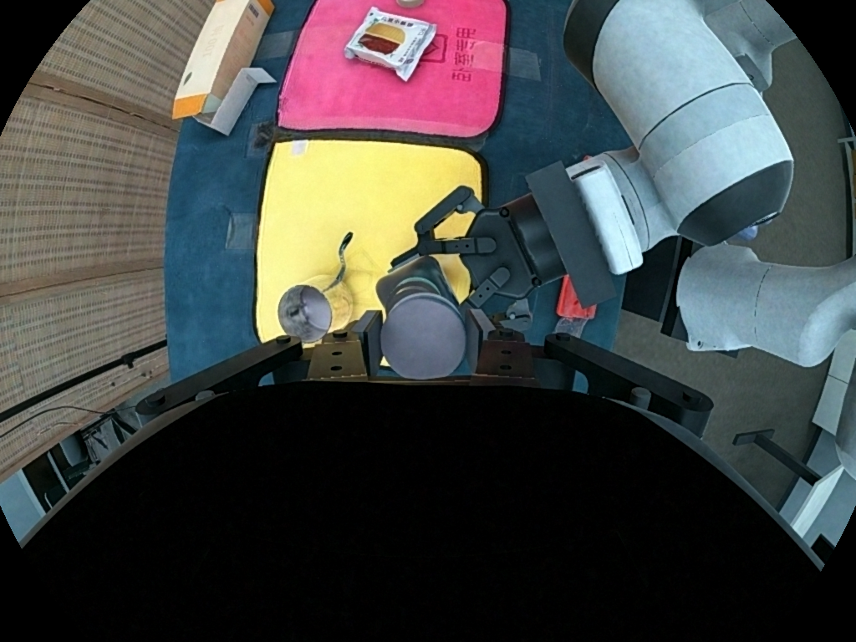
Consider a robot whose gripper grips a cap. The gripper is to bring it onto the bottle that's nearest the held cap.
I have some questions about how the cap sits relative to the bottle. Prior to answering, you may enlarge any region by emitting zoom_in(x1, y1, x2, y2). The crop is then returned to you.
zoom_in(350, 260, 500, 410)
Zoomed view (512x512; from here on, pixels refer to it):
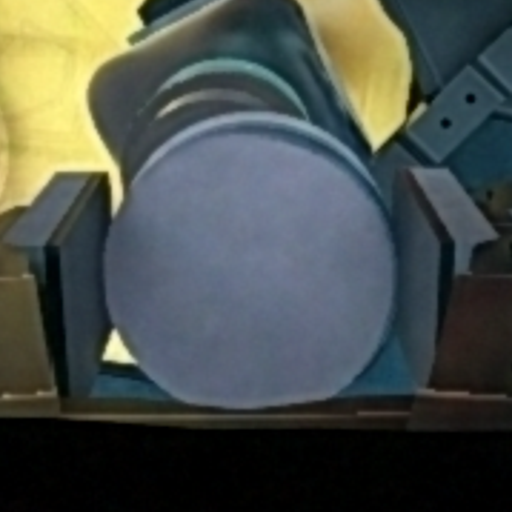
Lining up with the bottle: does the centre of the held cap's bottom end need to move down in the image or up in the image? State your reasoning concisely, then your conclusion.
Leading end at (253, 246), bottle at (214, 192)
Gap along the axis ≈ 27.9 mm
Pushed straight on, it lands at (256, 206)
Its miss has a component of 14.7 px down in the image
Scale that way ≈ 5.79 px/mm
Offset = 14.7 / 5.79 = 2.5 mm
Answer: Up
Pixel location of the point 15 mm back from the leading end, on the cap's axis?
(252, 270)
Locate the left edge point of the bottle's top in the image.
(121, 192)
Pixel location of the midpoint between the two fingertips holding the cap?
(252, 254)
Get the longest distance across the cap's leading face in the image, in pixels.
270
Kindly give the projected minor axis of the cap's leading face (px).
262
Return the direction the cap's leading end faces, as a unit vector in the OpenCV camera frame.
[0.00, -0.18, 0.98]
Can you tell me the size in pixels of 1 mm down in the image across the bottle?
5.8
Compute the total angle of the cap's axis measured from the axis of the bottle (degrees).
2
